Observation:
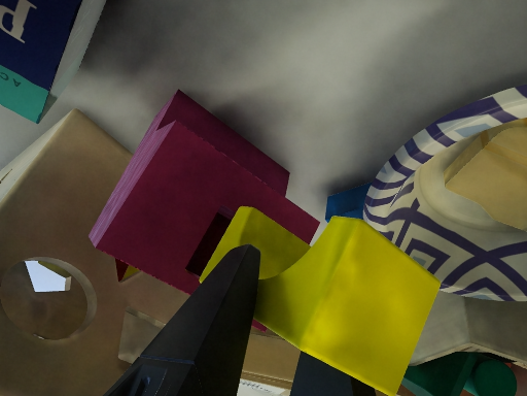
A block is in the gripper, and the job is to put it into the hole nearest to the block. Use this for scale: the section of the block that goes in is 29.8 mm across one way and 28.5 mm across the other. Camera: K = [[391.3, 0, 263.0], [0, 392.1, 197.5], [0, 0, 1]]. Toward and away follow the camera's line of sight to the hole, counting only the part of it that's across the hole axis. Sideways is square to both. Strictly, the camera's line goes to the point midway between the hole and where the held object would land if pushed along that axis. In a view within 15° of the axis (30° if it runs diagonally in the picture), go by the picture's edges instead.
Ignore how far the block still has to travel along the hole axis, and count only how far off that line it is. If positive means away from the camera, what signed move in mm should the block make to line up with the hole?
+5.2 mm
